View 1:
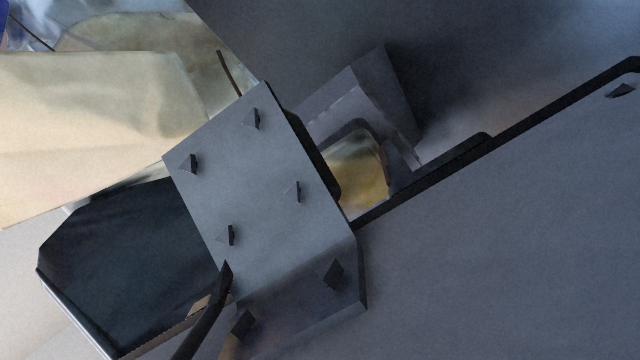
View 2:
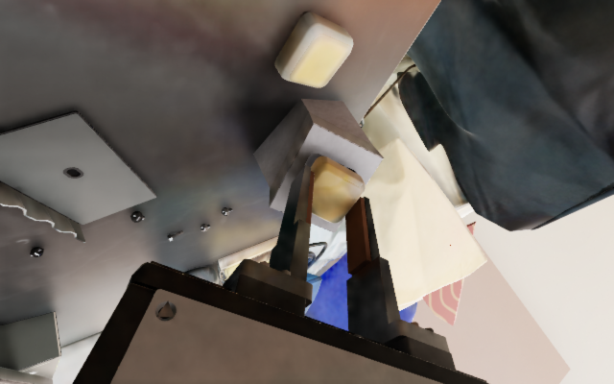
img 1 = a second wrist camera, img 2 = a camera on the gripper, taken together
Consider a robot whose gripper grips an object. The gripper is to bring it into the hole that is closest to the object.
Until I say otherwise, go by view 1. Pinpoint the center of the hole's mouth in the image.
(351, 161)

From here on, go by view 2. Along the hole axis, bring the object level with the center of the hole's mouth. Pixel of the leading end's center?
(327, 184)

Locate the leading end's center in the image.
(328, 186)

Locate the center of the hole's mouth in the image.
(323, 185)

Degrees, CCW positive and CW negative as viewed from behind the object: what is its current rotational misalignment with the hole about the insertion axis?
-4°

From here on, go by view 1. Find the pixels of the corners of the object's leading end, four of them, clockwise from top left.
(302, 163), (363, 123), (400, 175), (342, 210)

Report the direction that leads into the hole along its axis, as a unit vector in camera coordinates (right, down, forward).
[-0.09, -0.54, 0.83]

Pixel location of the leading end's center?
(352, 169)

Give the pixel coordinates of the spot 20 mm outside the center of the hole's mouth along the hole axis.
(358, 184)

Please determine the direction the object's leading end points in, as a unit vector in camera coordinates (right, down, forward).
[-0.06, -0.51, 0.86]

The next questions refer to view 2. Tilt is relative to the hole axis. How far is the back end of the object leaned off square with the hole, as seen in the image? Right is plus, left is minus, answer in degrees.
-2°

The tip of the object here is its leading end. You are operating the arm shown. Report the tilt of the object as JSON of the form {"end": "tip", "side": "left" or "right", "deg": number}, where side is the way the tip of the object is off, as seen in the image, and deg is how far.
{"end": "tip", "side": "right", "deg": 2}

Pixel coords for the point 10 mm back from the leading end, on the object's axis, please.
(330, 195)

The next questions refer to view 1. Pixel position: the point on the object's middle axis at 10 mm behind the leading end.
(355, 180)

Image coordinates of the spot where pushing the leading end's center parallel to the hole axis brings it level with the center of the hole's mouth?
(351, 165)

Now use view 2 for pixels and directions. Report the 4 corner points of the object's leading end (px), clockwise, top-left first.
(319, 152), (365, 177), (335, 217), (291, 195)

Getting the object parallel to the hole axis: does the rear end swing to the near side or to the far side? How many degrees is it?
2 degrees to the near side

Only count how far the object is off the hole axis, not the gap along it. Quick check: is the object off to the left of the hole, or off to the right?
It's off to the right.

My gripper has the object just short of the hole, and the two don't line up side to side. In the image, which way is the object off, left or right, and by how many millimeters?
Right, 2 mm

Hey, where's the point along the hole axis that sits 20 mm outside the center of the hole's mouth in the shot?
(328, 201)

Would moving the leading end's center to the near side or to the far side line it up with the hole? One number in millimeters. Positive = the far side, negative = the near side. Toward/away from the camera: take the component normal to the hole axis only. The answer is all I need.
0
